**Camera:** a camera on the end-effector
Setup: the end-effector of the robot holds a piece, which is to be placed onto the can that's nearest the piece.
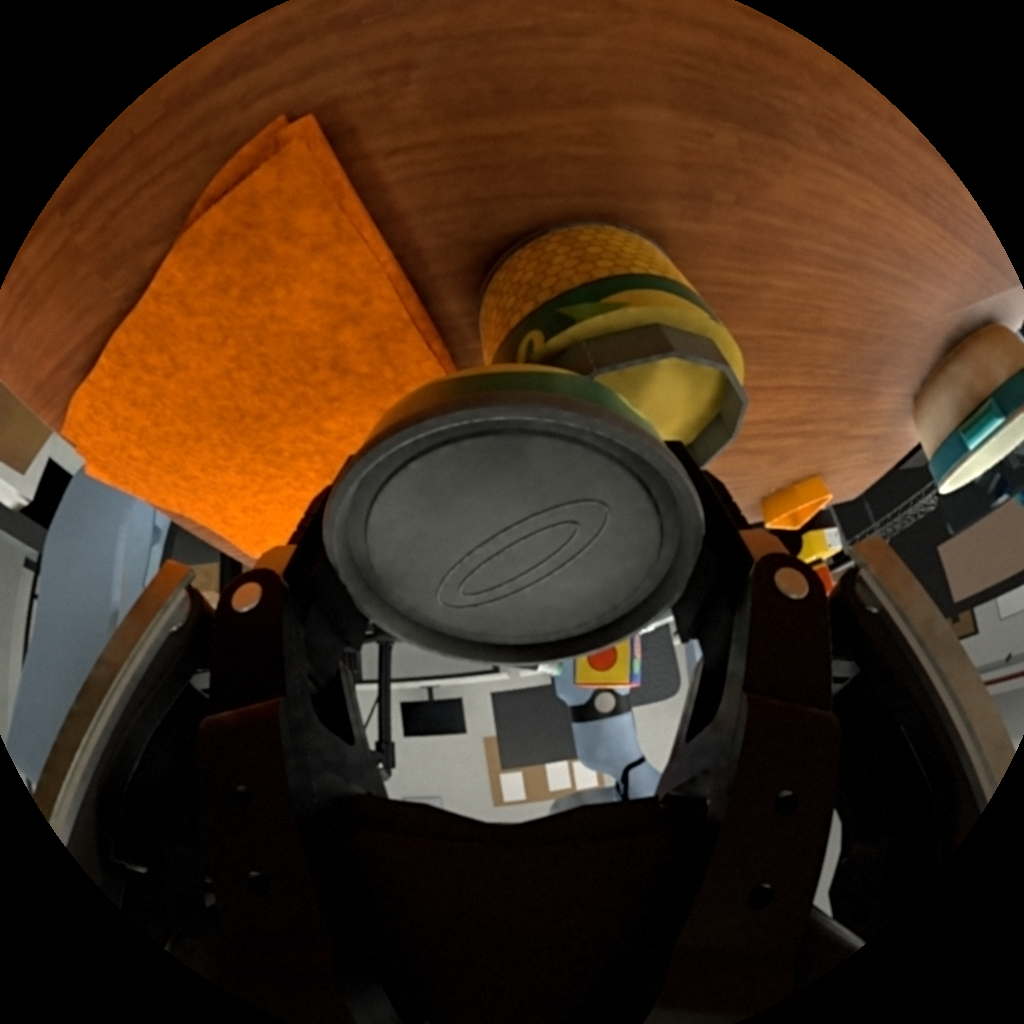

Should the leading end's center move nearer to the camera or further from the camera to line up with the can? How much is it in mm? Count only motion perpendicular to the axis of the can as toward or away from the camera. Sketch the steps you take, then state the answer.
Leading end at (513, 524), can at (638, 445)
Gap along the axis ≈ 15.7 mm
Pushed straight on, it lands at (503, 456)
Its miss has a component of 24.8 px nearer to the camera
Scale that way ≈ 2.54 px/mm
Offset = 24.8 / 2.54 = 9.8 mm
=> 9.8 mm further

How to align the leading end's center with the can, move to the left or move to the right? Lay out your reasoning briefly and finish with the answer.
Leading end at (513, 524), can at (638, 445)
Gap along the axis ≈ 15.7 mm
Pushed straight on, it lands at (503, 456)
Its miss has a component of 134.1 px to the left
Scale that way ≈ 4.62 px/mm
Offset = 134.1 / 4.62 = 29.0 mm
=> right

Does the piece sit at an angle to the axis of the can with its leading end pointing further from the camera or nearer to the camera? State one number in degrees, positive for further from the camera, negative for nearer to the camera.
+23

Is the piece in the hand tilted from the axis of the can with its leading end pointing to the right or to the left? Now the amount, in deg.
1° right

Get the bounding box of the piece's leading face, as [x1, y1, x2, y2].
[351, 363, 675, 615]

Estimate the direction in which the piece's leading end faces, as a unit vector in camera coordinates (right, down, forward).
[0.00, -0.66, 0.75]

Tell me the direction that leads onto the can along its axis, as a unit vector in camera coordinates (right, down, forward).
[-0.14, -0.89, 0.44]

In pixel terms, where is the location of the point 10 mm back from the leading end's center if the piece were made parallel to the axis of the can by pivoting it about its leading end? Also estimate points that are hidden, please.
(521, 574)
